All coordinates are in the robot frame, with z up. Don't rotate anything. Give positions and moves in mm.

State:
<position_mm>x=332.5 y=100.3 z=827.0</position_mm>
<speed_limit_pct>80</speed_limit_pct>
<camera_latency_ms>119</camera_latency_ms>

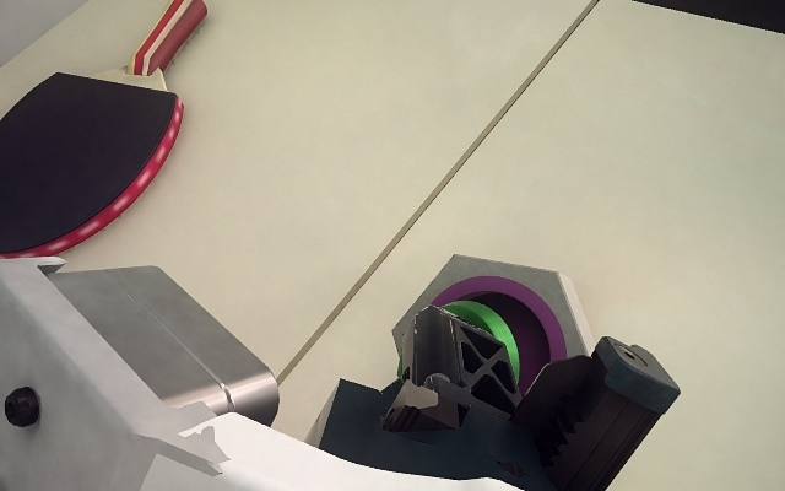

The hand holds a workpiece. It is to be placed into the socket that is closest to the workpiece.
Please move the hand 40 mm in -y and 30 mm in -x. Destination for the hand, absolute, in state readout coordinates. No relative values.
x=302.5 y=60.3 z=827.0
